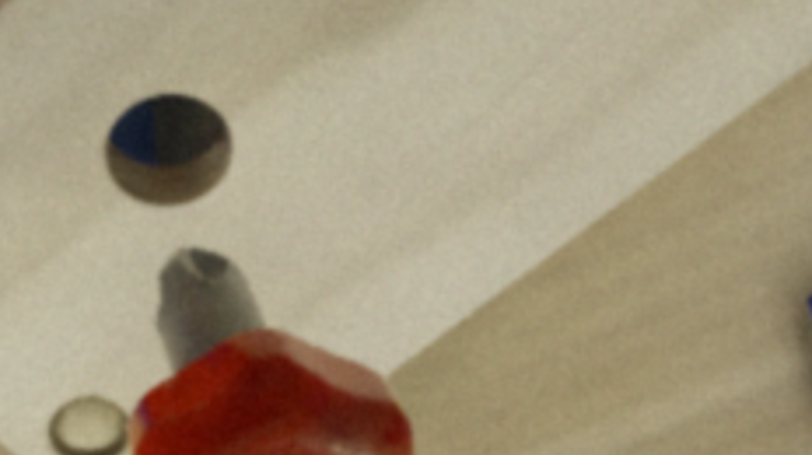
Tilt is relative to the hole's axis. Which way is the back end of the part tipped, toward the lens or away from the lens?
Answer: Toward the lens
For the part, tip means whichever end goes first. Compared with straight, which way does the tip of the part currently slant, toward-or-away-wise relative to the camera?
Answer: Away from the camera
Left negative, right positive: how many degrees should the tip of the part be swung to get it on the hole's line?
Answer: 5°
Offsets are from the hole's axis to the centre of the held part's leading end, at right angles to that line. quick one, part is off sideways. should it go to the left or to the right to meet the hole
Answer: to the left
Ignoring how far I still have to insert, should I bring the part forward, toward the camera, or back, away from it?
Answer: I should bring it back.
